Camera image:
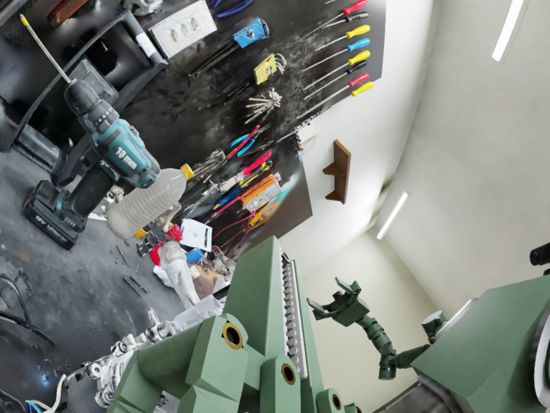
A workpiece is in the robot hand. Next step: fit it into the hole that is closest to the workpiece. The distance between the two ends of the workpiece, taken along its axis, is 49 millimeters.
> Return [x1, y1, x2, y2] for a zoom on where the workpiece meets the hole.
[160, 240, 260, 340]
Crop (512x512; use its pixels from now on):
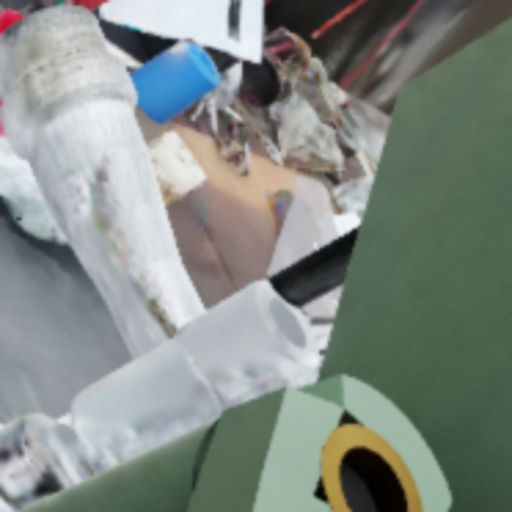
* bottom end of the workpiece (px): (283, 293)
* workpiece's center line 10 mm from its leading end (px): (349, 256)
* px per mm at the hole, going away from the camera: 3.0
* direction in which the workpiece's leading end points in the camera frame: [-0.81, 0.54, 0.21]
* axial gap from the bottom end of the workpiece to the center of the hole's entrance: 1.1 mm
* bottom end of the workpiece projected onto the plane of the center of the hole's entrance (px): (275, 298)
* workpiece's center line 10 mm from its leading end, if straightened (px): (354, 248)
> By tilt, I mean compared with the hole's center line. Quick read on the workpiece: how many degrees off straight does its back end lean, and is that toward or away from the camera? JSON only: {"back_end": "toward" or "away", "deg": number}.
{"back_end": "toward", "deg": 15}
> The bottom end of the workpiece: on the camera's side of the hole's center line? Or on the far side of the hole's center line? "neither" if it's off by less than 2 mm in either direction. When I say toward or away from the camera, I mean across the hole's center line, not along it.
neither
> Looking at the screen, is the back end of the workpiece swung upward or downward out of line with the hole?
downward
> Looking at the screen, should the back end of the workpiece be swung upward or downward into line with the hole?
upward
